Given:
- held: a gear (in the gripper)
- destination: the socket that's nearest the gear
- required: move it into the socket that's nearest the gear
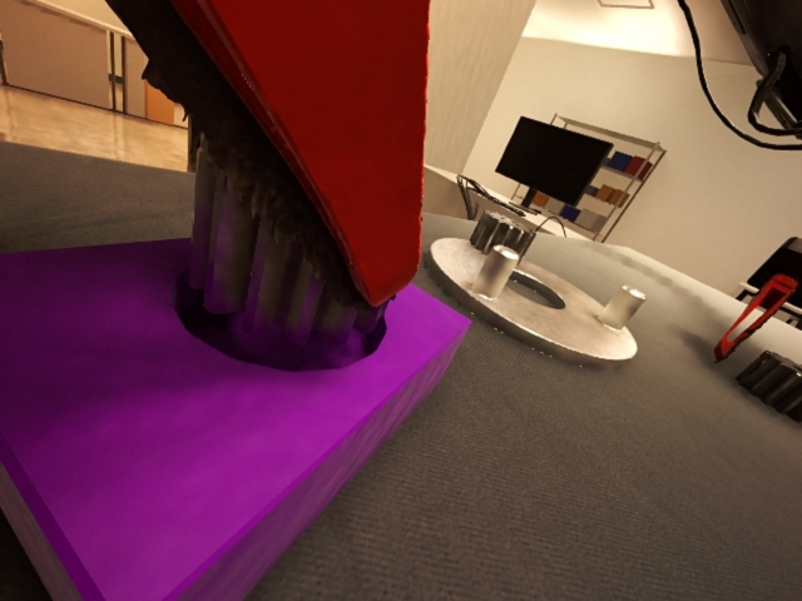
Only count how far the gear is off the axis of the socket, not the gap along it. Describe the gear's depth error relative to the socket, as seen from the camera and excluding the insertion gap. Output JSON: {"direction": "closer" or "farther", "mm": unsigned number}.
{"direction": "farther", "mm": 2.2}
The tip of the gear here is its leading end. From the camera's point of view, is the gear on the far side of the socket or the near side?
The far side
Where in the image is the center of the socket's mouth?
(292, 299)
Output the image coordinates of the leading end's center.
(296, 286)
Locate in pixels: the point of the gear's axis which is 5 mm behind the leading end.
(301, 267)
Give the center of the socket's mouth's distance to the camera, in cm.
8.0 cm
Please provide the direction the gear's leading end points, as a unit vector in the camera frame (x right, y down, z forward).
[-0.35, 0.82, 0.45]
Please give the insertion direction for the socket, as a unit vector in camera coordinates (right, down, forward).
[-0.35, 0.82, 0.45]
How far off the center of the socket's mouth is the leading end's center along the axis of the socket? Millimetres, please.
2.5 mm
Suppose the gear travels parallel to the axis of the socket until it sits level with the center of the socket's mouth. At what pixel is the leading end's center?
(294, 295)
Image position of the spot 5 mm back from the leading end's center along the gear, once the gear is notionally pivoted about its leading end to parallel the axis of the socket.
(301, 267)
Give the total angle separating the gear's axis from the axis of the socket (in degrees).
0°
